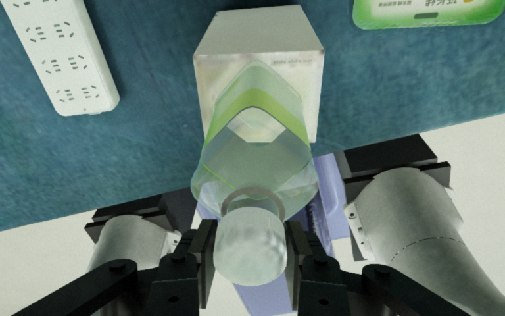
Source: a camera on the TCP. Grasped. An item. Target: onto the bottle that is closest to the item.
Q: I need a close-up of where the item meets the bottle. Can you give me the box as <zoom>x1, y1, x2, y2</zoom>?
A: <zoom>190, 186, 320, 316</zoom>
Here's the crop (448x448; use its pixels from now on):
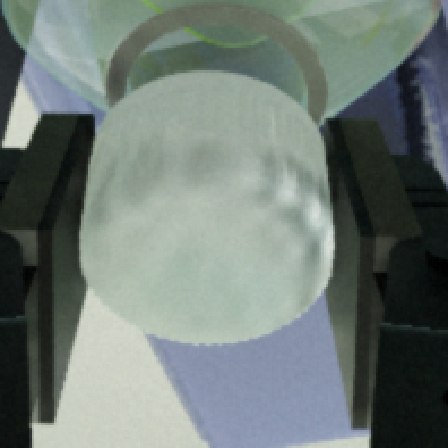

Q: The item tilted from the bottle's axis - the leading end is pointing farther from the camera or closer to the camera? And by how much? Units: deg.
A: Farther, 3.2°

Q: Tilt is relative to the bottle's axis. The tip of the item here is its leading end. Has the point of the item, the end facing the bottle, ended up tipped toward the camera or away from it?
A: Away from it

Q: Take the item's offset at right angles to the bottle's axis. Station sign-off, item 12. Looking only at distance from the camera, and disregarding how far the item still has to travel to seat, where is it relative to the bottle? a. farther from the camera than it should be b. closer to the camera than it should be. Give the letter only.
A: a

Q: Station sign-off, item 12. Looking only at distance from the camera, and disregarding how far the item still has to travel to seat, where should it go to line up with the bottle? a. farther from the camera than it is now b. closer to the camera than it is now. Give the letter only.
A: b
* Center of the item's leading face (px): (208, 162)
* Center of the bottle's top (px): (216, 95)
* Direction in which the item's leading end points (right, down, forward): [0.01, -0.50, 0.86]
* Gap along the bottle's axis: 11.3 mm
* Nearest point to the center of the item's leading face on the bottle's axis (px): (213, 153)
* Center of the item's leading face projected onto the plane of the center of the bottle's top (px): (211, 104)
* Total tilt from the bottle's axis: 3.3°
